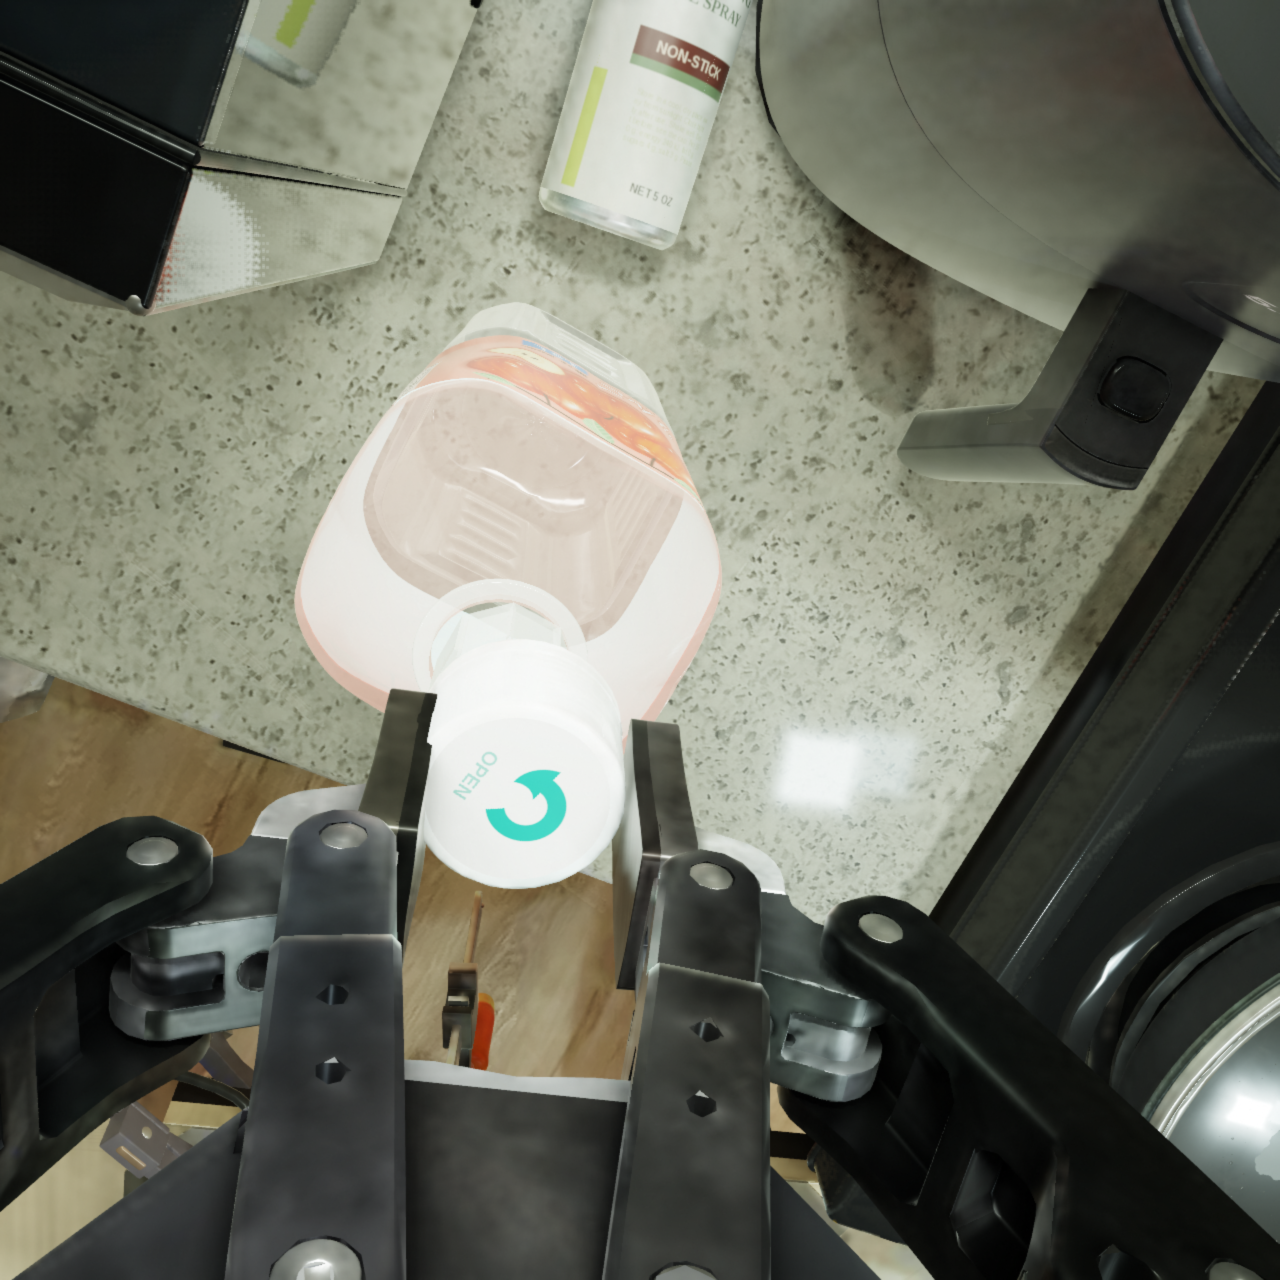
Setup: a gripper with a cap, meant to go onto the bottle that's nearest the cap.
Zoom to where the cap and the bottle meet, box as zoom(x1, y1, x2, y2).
zoom(410, 560, 740, 890)
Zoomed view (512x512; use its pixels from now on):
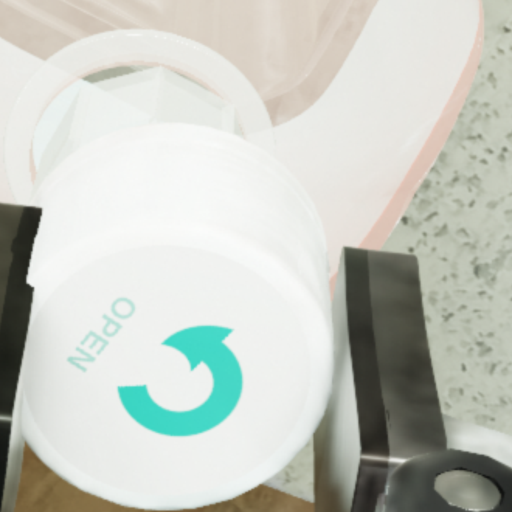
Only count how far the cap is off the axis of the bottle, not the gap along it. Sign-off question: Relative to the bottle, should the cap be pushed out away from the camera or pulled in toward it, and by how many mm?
Out away from the camera, 4 mm
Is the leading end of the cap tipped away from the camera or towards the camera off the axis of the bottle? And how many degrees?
towards, 1 deg
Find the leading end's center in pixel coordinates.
x=173, y=261
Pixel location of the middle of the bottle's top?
x=143, y=224
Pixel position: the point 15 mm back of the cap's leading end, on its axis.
x=168, y=330
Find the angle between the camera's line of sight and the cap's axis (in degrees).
25 deg
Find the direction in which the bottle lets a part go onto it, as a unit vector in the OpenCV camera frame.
[-0.06, -0.34, 0.94]
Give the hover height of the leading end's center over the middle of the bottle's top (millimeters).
17 mm
